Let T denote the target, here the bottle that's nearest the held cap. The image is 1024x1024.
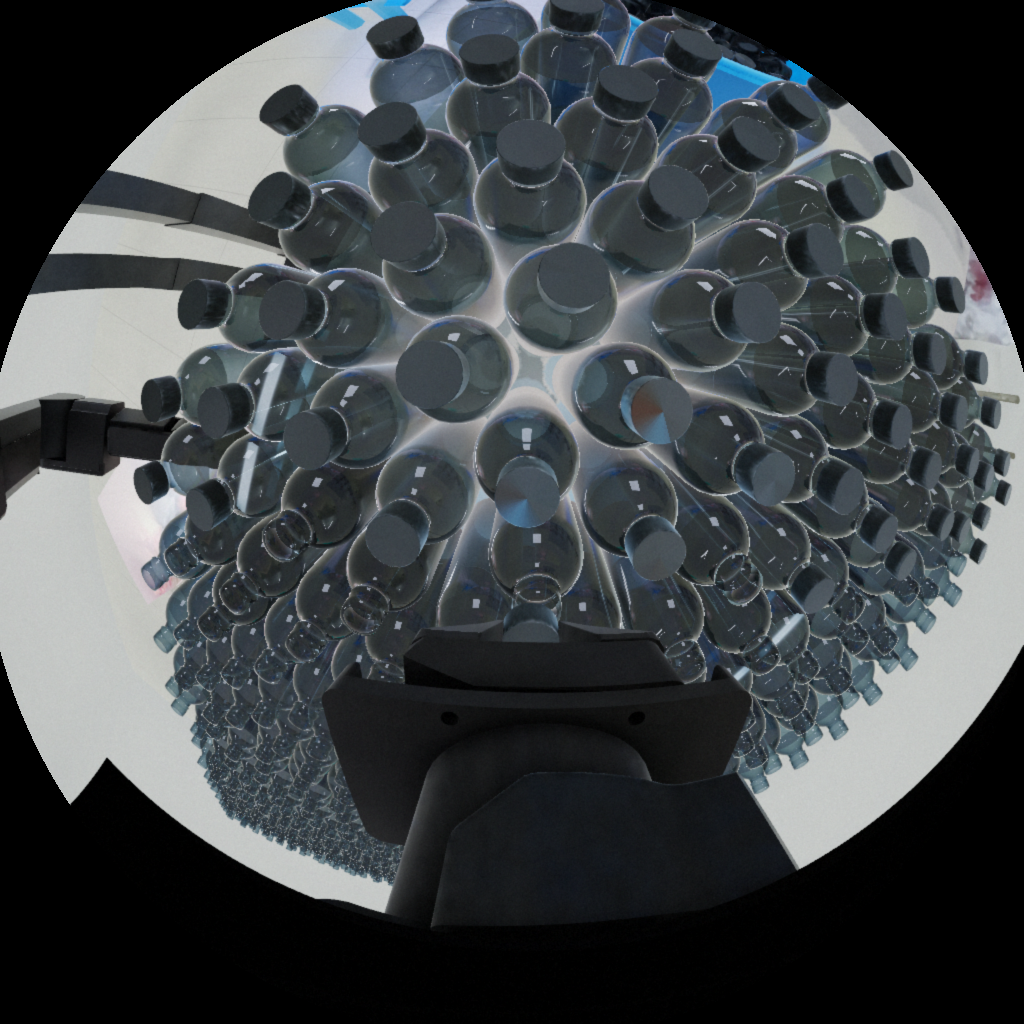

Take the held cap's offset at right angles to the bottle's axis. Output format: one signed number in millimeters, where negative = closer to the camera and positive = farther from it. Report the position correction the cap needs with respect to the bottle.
-4.0

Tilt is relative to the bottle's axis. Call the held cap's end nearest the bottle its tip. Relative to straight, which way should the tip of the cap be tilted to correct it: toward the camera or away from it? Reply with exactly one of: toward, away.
toward

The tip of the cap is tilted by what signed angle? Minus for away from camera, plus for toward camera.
-6.8°

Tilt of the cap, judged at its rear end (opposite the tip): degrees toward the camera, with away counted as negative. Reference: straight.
6.8°

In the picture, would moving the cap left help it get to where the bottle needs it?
No

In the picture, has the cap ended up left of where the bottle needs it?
Yes
